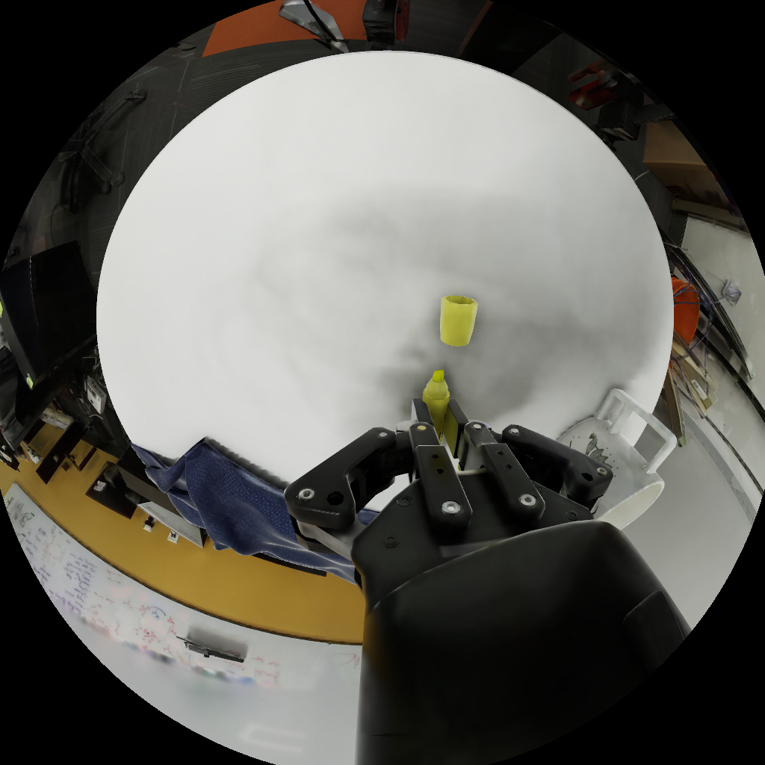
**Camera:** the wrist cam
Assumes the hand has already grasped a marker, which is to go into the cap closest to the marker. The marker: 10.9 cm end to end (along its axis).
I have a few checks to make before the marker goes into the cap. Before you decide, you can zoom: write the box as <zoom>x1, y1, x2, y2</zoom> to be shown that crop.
<zoom>400, 320, 510, 430</zoom>
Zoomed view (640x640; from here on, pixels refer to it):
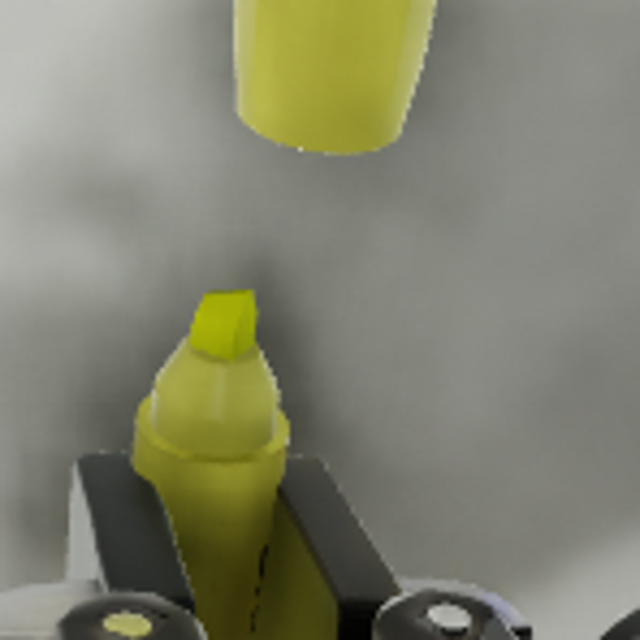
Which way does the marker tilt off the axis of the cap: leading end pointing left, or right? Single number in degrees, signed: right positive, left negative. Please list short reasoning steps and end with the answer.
Leading end at (233, 285)
30 mm back along its center line: (203, 534)
If it were straight, that would be at (199, 522)
The difference has a component of 5.9 px right
At about 9.21 px/mm, that's 5.9 / 9.21 = 0.6 mm
Its back end leans asin(0.6 / 30) = 1° that way, so its leading end points left
So: -1
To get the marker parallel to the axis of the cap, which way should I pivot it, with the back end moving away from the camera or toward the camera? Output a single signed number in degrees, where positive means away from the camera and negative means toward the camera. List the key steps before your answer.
Leading end at (233, 285)
30 mm back along its center line: (203, 534)
If it were straight, that would be at (199, 522)
The difference has a component of 11.9 px toward the camera
At about 5.83 px/mm, that's 11.9 / 5.83 = 2.0 mm
Its back end leans asin(2.0 / 30) = 4° that way, so its leading end points away from the camera
So: 4
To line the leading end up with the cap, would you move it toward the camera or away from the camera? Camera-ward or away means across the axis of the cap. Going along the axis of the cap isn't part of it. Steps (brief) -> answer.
Leading end at (233, 285), cap at (318, 118)
Gap along the axis ≈ 16.3 mm
Pushed straight in, it lands at (251, 134)
Its miss has a component of 26.1 px toward the camera
Scale that way ≈ 4.34 px/mm
Offset = 26.1 / 4.34 = 6.0 mm
So: Away
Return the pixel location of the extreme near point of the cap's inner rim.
(316, 150)
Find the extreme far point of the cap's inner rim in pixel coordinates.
(321, 88)
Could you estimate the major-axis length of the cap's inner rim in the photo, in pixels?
152 px
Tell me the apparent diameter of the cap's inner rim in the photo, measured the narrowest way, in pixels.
62 px
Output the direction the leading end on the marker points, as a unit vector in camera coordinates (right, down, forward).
[0.00, -0.87, -0.50]
